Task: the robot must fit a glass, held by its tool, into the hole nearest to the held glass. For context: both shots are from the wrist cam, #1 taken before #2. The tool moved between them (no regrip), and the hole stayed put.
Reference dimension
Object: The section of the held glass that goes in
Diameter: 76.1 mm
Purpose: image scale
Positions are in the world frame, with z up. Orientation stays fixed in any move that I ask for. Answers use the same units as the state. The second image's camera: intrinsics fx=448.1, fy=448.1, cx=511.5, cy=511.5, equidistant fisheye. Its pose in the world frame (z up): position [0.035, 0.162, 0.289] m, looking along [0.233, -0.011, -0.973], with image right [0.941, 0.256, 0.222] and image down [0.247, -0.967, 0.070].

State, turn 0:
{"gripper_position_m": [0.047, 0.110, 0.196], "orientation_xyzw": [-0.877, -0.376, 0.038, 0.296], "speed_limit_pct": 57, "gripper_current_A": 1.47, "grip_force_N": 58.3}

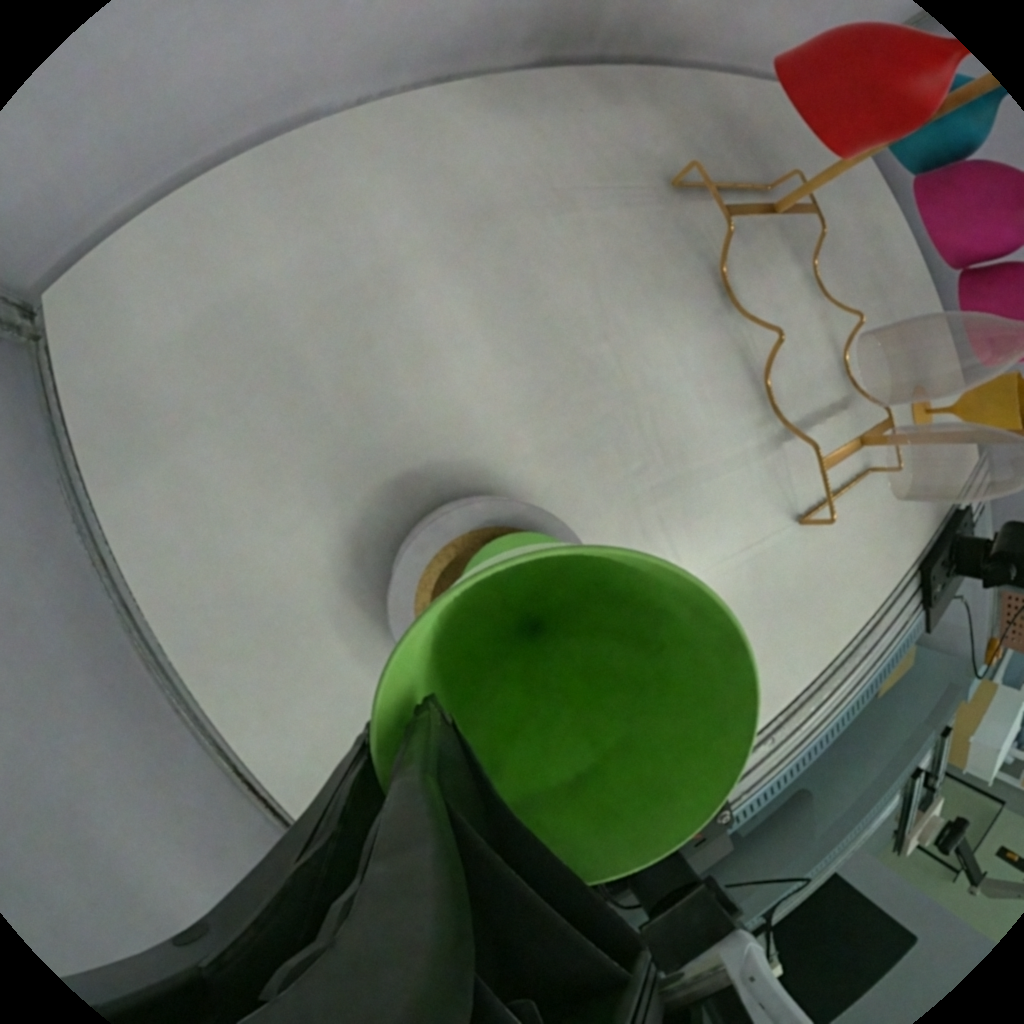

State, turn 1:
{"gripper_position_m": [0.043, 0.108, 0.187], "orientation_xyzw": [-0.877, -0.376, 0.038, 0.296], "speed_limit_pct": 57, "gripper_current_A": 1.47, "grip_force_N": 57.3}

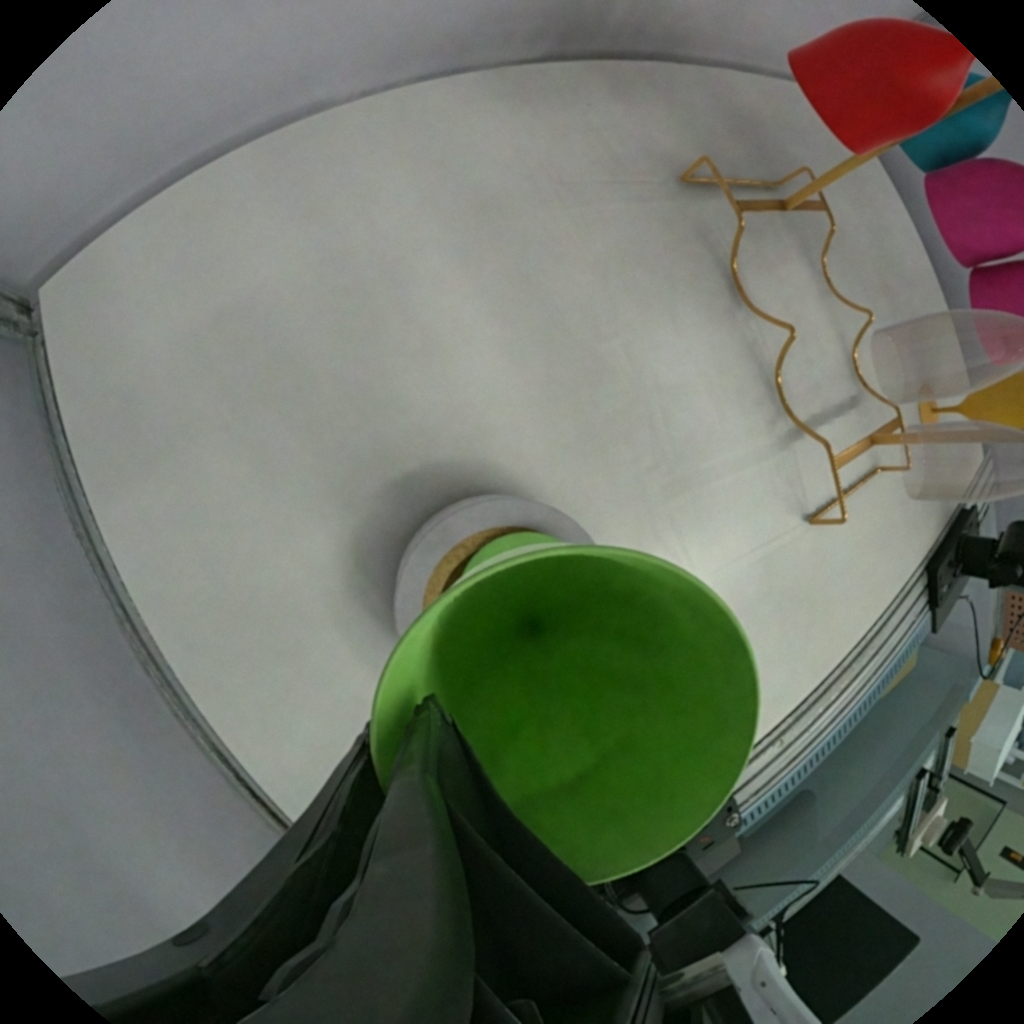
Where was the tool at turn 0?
[0.047, 0.110, 0.196]

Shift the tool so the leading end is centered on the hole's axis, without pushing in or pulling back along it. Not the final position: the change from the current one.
[-0.006, -0.010, 0.000]

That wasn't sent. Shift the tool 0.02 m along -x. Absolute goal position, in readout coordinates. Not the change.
[0.023, 0.108, 0.187]
